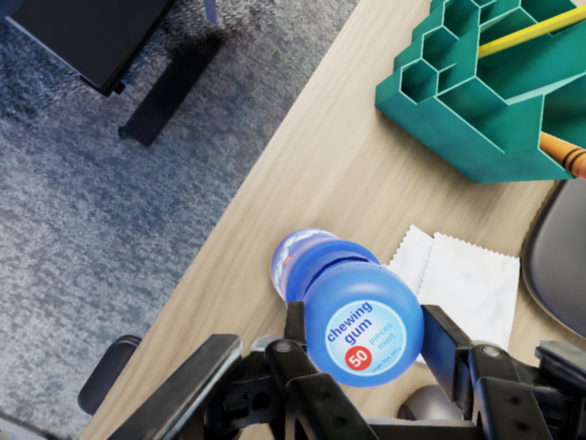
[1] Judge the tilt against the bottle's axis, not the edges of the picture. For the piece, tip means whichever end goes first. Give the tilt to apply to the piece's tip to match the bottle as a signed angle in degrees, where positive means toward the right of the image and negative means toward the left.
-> -12.2°
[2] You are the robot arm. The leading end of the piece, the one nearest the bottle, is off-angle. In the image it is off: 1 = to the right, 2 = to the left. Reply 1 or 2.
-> 1
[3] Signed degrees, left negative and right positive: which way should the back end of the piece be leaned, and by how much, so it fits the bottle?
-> +12.2°
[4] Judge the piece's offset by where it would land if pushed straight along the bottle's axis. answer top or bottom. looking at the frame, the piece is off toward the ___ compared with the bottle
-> bottom
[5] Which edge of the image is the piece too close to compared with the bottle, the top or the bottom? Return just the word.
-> bottom
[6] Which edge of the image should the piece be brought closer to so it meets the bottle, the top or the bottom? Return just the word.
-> top
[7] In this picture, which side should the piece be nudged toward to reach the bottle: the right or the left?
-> It should be nudged toward the left.
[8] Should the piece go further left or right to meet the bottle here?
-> left
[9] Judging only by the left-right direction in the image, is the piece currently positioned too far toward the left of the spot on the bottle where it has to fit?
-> No
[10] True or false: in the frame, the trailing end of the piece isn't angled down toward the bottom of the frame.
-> False
